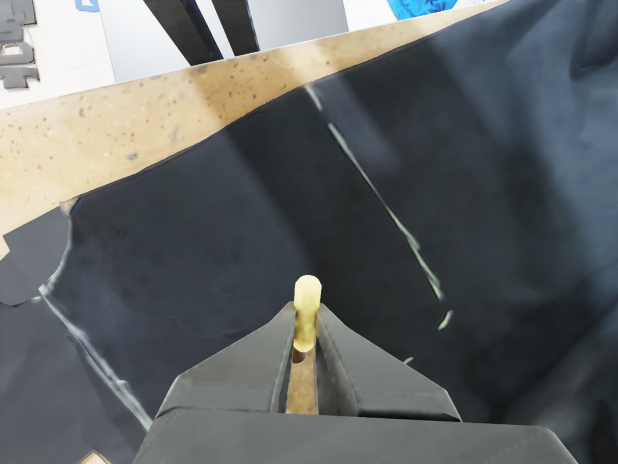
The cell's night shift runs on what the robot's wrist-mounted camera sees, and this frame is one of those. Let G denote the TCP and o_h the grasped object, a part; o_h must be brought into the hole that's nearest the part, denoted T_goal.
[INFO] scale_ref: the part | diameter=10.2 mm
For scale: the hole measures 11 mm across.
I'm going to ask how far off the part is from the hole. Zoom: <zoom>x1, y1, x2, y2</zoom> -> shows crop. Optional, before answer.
<zoom>210, 270, 360, 420</zoom>
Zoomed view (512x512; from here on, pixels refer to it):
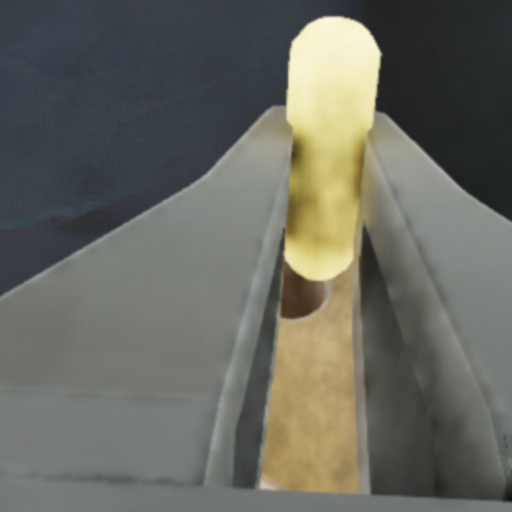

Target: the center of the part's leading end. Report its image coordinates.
(317, 260)

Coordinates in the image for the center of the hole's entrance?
(290, 284)

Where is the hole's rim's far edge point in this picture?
(292, 251)

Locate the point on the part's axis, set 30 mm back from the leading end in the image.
(331, 94)

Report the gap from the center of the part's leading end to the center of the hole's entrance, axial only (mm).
14.6 mm

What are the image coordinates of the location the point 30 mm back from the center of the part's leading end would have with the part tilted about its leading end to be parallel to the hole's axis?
(328, 94)

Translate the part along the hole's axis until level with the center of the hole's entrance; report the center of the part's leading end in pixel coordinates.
(313, 328)

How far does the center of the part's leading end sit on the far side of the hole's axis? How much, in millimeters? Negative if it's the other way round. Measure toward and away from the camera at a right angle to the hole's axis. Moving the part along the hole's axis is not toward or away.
-6.8

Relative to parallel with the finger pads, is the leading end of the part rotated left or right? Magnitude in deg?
0°

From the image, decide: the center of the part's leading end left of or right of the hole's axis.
Right

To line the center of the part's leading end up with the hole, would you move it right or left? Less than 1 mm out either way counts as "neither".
Left

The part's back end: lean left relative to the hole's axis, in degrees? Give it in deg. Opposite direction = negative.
-1

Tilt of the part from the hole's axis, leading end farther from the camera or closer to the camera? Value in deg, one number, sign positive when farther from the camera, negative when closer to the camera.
0

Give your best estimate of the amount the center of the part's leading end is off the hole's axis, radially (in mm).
7.7 mm
